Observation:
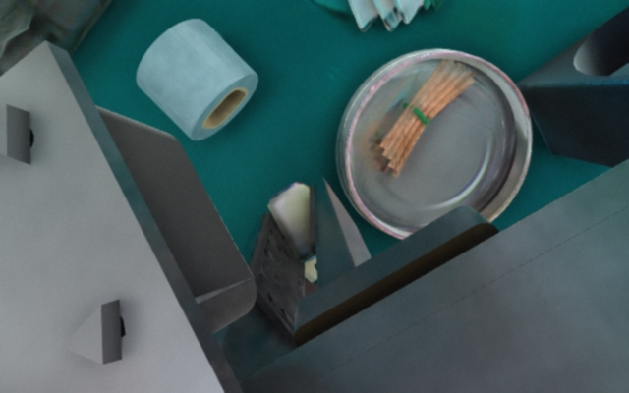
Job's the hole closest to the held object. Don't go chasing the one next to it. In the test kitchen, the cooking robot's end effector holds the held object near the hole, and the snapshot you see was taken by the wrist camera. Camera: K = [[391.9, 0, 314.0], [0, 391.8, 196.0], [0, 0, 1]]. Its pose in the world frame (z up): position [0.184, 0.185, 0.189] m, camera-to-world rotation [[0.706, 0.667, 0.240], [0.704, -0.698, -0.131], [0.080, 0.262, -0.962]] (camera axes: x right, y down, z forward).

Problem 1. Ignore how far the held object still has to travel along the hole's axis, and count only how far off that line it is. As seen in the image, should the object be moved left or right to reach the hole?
Right
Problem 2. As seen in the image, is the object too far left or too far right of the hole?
Too far left
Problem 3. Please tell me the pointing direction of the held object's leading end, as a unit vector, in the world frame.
[-0.86, 0.21, -0.47]
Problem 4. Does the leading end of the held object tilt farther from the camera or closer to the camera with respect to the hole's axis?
farther
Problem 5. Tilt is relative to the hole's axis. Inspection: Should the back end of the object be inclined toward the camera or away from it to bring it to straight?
The back end should be inclined 14° away from the camera.
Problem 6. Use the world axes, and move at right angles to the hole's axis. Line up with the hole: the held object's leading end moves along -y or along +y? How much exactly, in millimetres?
+y, 6 mm
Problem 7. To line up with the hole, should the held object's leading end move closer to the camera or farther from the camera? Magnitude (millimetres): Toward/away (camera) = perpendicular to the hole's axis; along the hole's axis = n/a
closer, 2 mm
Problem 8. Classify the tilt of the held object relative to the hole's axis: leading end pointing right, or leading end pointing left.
right
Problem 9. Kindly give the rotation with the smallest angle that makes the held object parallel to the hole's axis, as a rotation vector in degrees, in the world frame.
[-3, 16, 12]
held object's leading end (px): (286, 191)
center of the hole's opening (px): (226, 108)
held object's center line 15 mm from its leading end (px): (306, 227)
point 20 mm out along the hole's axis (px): (265, 148)
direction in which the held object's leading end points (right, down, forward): [-0.50, -0.84, 0.22]
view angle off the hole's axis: 74 deg
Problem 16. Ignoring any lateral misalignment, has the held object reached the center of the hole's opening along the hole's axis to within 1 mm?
no
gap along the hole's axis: 36 mm
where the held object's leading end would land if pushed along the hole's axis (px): (215, 120)
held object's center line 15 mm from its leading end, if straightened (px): (315, 221)
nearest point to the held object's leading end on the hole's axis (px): (297, 180)
